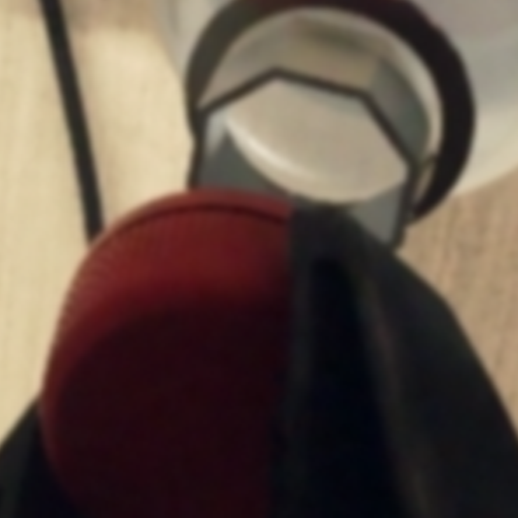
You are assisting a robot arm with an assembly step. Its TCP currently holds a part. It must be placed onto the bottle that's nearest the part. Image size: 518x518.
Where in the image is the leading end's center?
[227, 335]

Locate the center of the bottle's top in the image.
[299, 177]

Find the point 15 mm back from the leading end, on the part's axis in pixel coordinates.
[207, 431]

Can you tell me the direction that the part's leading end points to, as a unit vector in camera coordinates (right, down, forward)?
[0.18, -0.30, 0.94]

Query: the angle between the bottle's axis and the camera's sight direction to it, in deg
30°

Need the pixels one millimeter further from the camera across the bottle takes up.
8.3

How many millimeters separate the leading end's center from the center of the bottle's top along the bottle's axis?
25 mm

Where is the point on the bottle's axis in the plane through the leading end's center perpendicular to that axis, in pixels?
[248, 305]

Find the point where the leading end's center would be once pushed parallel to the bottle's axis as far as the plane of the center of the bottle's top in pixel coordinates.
[280, 205]

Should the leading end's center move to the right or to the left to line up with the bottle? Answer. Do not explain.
Right

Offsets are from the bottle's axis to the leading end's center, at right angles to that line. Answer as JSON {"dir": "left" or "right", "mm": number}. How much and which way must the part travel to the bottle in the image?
{"dir": "right", "mm": 1}

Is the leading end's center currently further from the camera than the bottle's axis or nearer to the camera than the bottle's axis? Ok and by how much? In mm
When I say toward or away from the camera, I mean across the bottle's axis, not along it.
Further, 4 mm

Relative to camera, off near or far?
Far

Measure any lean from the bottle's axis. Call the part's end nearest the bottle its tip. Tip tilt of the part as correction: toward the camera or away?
As correction, the tip should be tilted 3° toward the camera.
